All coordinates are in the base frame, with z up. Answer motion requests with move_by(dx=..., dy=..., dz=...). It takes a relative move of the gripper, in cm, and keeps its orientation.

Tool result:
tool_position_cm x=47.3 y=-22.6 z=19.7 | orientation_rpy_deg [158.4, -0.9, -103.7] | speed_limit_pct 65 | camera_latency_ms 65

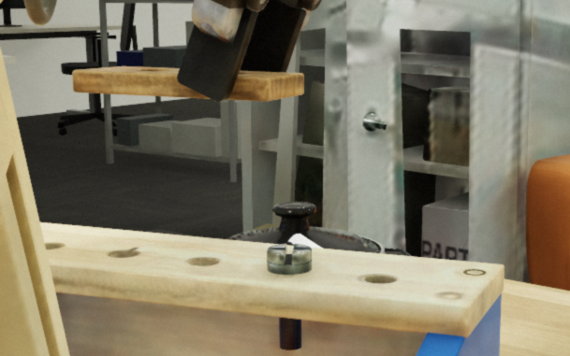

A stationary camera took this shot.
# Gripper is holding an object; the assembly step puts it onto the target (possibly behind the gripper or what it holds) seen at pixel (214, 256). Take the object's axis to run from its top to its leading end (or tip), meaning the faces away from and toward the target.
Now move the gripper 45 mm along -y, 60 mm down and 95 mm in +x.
move_by(dx=9.5, dy=-4.5, dz=-6.0)
